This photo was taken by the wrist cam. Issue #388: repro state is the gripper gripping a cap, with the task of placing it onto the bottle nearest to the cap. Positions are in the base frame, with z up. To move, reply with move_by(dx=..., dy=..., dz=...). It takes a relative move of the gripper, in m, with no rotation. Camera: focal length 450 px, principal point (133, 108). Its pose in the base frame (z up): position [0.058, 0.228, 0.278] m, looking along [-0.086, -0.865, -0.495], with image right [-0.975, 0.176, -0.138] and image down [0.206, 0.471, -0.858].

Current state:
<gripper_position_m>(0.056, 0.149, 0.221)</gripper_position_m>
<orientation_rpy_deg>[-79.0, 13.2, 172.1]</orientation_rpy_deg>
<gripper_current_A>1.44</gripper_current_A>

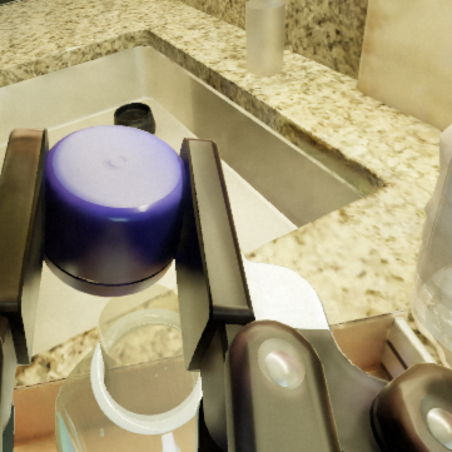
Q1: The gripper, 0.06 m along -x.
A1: move_by(dx=-0.060, dy=0.000, dz=0.000)

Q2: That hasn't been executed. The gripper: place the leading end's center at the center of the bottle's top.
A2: move_by(dx=-0.004, dy=0.000, dz=-0.029)

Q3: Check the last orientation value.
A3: [-79.0, 13.2, 172.1]
